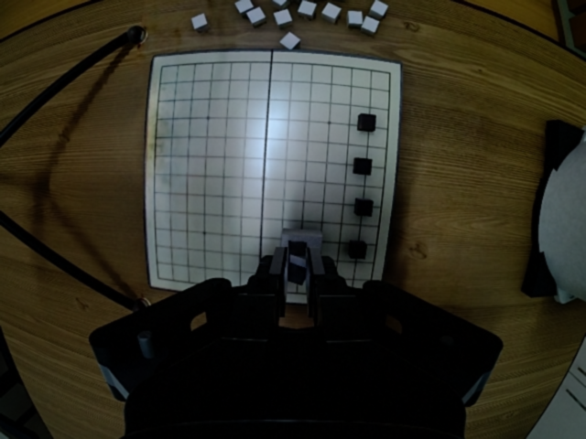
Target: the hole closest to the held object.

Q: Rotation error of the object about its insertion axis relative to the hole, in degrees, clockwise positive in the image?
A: +17
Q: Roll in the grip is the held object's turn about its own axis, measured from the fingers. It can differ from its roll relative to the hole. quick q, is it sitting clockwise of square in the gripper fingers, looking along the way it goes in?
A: yes
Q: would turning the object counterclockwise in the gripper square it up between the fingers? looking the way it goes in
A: yes
